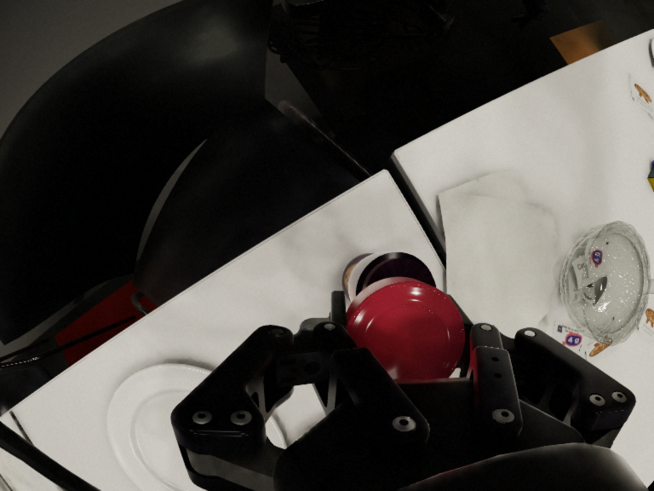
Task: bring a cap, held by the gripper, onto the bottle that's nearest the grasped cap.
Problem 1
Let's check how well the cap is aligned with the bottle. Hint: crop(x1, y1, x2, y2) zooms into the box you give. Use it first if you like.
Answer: crop(250, 200, 470, 420)
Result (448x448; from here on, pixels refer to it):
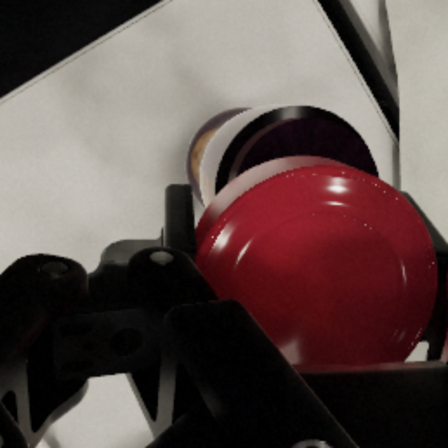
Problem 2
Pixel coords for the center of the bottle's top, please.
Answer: (309, 194)
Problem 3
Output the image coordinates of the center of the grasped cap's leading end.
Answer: (299, 266)
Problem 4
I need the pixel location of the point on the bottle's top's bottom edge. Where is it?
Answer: (307, 270)
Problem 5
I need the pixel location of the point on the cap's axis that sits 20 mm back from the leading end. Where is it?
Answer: (317, 292)
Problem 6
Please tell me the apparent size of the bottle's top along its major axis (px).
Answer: 153 px
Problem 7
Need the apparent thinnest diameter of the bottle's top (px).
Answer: 143 px
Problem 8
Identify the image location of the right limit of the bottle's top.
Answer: (381, 192)
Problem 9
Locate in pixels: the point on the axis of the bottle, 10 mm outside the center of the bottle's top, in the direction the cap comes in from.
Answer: (319, 199)
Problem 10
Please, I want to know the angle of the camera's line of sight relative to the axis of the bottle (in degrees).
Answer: 17°
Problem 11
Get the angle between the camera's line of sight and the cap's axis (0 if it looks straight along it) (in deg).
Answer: 18°
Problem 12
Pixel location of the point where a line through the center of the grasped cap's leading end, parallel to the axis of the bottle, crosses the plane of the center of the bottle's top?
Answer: (266, 238)
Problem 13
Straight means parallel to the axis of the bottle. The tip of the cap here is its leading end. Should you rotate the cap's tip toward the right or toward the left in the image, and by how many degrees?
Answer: Toward the left, 4°
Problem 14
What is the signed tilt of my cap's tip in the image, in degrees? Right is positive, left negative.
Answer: 4°
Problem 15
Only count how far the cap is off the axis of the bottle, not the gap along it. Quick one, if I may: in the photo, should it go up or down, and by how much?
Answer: Up, 11.6 mm
